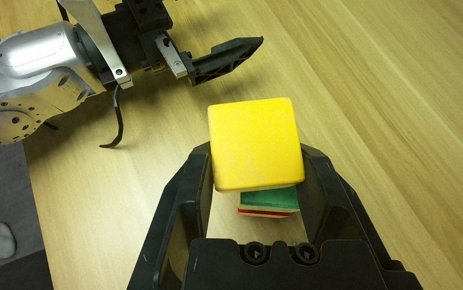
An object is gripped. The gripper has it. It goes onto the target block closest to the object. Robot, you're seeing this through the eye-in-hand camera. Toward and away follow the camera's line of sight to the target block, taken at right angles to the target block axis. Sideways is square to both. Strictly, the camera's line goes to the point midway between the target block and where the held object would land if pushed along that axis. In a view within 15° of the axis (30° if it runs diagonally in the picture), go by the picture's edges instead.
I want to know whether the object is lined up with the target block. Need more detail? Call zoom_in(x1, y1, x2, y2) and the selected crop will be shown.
zoom_in(130, 30, 340, 240)
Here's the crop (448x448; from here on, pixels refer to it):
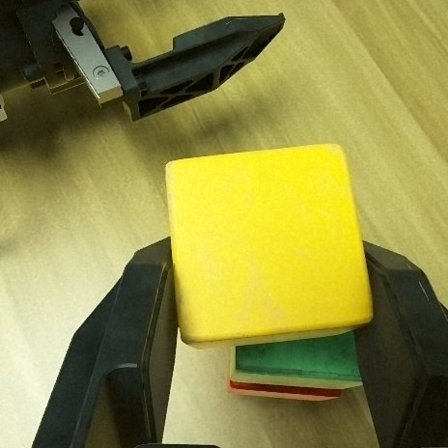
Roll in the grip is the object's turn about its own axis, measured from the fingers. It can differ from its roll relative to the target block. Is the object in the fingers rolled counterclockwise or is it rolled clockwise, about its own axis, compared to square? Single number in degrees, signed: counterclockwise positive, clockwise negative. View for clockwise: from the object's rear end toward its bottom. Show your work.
Across its bottom, its midline runs from (188,280) to (327,264)
Square in the fingers, that would run from (187,271) to (327,273)
So it's rolled about 8° counterclockwise
Answer: +8
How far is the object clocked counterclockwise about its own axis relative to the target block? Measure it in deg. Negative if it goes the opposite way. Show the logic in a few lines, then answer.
Across its bottom, its midline runs from (188,280) to (327,264)
Matched to the target block, that would run from (188,268) to (327,276)
So it's rolled about 10° counterclockwise
Answer: +10
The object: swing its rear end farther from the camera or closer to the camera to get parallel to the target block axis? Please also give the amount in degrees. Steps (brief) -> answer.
If it were straight, the object would be seen about 17° from end-on
It's seen about 11° from end-on
Its rear end leans 17 - 11 = 6° closer to the camera, so its bottom points farther from the camera
Answer: 6° farther
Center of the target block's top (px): (307,305)
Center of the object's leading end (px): (257,272)
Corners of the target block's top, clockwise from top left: (241,235), (375,244), (381,382), (233,372)
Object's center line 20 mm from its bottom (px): (261,257)
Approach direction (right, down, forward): [-0.01, 0.33, 0.95]
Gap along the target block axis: 2.8 mm
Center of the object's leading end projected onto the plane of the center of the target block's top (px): (256,275)
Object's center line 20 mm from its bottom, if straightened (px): (264,250)
